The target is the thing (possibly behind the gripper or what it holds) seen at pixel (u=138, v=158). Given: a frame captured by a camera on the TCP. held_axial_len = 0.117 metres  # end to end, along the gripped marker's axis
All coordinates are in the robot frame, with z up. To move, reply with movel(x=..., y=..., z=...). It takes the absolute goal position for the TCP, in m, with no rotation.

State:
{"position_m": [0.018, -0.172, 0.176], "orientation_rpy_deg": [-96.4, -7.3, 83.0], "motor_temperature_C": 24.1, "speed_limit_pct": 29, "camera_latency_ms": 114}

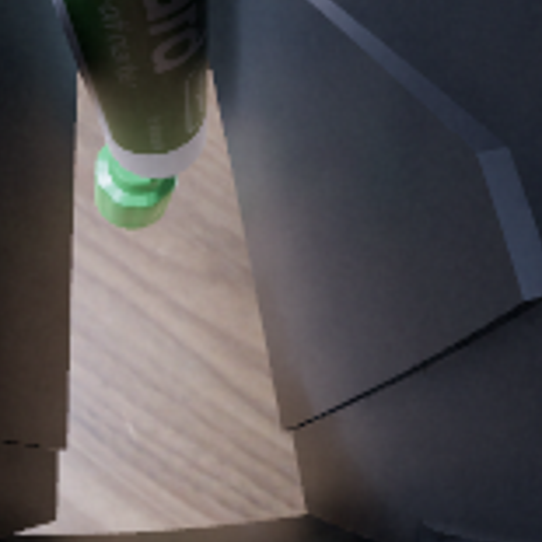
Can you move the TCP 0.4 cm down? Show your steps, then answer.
Now at [0.018, -0.172, 0.176]
Move by [0.000, 0.000, -0.004]
x: 0.018 + 0.000 = 0.018
y: -0.172 + 0.000 = -0.172
z: 0.176 - 0.004 = 0.172
Answer: movel(x=0.018, y=-0.172, z=0.172)
